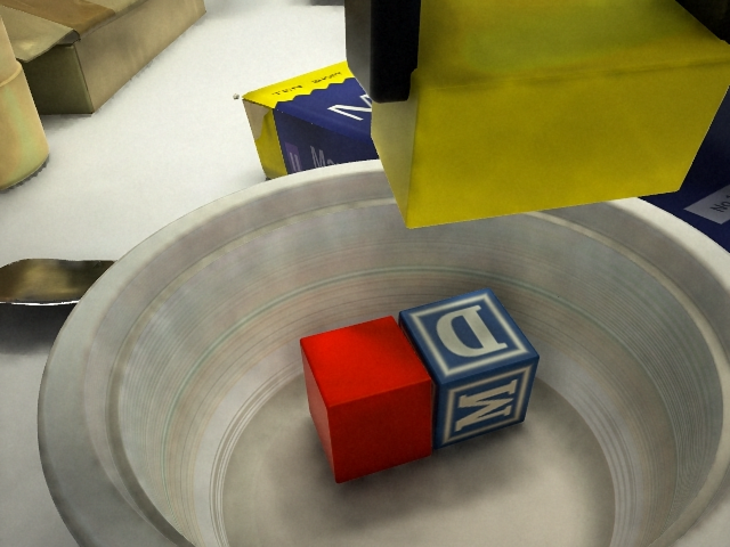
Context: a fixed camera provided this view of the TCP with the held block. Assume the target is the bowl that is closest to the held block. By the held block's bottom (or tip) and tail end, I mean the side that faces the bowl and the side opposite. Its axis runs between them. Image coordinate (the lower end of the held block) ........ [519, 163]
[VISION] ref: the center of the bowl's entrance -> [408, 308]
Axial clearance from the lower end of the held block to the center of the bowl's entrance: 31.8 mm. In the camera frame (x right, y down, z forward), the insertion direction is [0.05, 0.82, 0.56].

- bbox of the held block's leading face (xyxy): [369, 108, 679, 231]
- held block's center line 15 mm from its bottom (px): [535, 98]
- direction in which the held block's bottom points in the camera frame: [-0.03, 0.67, 0.74]
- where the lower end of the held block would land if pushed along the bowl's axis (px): [509, 291]
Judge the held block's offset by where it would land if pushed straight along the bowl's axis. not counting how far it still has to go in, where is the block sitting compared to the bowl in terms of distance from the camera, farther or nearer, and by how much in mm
farther, 7.3 mm
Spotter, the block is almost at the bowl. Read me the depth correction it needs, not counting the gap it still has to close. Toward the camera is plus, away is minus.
+7.3 mm
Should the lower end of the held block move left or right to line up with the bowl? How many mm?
22.2 mm left
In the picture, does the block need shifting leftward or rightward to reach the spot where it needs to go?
It needs shifting leftward.
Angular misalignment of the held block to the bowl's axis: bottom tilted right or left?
left
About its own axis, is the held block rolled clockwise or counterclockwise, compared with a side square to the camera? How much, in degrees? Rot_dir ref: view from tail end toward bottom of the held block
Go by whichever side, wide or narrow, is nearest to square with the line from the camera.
30 degrees counterclockwise
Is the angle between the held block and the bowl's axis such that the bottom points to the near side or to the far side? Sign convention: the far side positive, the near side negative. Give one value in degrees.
13
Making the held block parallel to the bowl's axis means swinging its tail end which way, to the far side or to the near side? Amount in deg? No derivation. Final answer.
13 degrees to the far side
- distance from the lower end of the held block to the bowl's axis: 23.4 mm
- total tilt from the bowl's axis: 14 degrees
